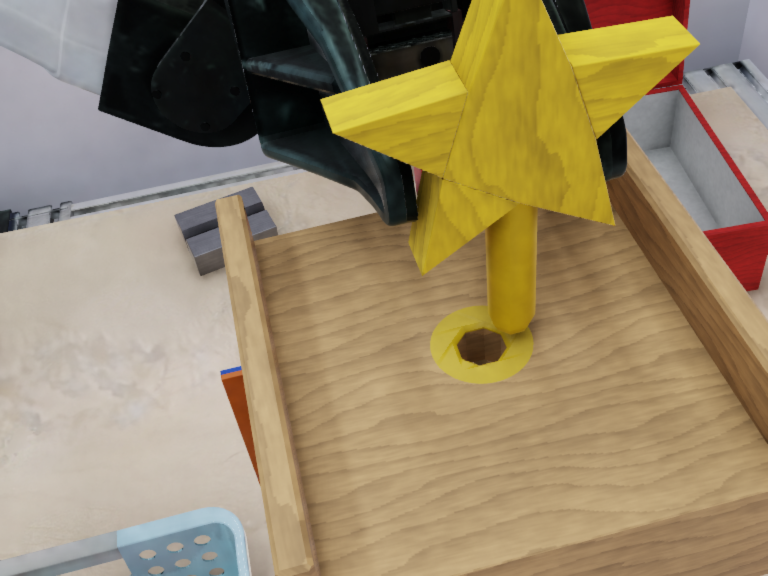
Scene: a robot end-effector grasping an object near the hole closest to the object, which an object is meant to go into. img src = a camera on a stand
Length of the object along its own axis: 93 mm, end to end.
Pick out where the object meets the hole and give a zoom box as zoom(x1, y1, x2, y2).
zoom(410, 190, 610, 390)
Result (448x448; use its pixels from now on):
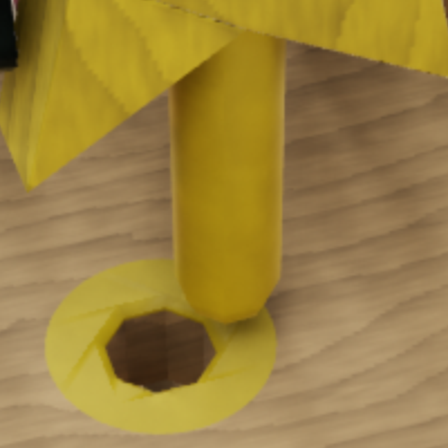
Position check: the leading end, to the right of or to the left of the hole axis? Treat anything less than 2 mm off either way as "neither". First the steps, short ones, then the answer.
Leading end at (227,294), hole at (159,343)
Gap along the axis ≈ 3.4 mm
Pushed straight in, it lands at (227,316)
Its miss has a component of 68.3 px to the right
Scale that way ≈ 9.64 px/mm
Offset = 68.3 / 9.64 = 7.1 mm
=> right
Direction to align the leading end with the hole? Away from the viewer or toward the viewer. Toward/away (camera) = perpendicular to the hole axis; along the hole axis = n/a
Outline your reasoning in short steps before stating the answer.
Leading end at (227,294), hole at (159,343)
Gap along the axis ≈ 3.4 mm
Pushed straight in, it lands at (227,316)
Its miss has a component of 25.7 px away from the viewer
Scale that way ≈ 7.23 px/mm
Offset = 25.7 / 7.23 = 3.6 mm
=> toward
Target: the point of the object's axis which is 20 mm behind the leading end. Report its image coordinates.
(226,158)
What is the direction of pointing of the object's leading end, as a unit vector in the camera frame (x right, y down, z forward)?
[0.10, 0.69, 0.72]
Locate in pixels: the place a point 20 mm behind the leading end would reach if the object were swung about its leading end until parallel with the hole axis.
(226,156)
